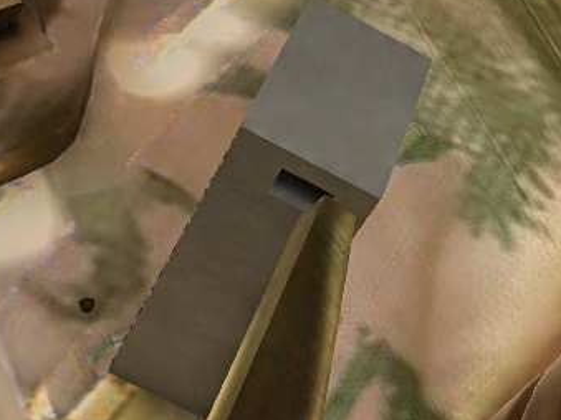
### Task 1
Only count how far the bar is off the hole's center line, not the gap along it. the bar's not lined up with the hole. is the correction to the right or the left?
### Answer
to the left

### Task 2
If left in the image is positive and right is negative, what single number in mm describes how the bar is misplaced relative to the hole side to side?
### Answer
-4 mm

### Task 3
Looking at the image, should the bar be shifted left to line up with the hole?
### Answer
Yes

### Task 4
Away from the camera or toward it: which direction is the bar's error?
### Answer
Toward the camera.

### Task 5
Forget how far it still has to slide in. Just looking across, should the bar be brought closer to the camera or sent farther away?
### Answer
farther away

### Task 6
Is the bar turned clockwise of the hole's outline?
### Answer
Yes.

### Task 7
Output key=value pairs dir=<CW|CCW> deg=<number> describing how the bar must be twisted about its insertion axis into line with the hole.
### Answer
dir=CCW deg=15

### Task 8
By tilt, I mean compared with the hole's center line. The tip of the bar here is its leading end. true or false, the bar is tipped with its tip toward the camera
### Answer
false

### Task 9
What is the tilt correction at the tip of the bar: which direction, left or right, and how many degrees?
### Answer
Right, 4°

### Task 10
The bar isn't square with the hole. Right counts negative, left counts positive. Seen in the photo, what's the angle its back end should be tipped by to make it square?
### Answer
4°
